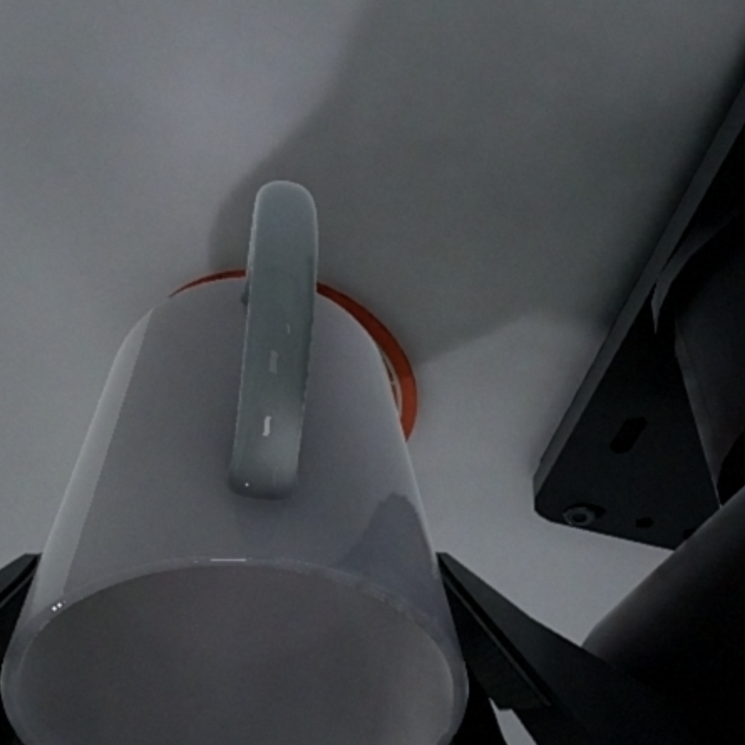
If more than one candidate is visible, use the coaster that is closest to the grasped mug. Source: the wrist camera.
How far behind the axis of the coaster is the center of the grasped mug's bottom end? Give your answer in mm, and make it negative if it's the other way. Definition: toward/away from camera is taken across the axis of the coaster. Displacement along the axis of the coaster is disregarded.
-29

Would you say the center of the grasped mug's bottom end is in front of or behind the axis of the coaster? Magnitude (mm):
In front, 29 mm

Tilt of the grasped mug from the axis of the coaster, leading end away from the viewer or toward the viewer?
Away

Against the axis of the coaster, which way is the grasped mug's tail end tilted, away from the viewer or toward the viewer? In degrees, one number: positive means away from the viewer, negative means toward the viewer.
-11.4

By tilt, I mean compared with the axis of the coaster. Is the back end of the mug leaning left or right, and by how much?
Right, 10.5°

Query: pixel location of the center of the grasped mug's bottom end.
(250, 400)

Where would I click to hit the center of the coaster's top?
(272, 396)

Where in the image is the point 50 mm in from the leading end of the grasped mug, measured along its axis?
(244, 525)

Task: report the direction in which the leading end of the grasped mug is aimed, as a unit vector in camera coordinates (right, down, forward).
[-0.01, -0.58, 0.81]

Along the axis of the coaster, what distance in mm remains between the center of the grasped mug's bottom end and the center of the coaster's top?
35 mm

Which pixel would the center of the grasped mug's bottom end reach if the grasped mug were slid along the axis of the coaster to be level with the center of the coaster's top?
(277, 328)

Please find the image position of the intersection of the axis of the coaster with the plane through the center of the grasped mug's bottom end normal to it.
(247, 469)

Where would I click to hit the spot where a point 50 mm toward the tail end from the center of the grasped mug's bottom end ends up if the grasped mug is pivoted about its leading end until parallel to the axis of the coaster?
(197, 540)
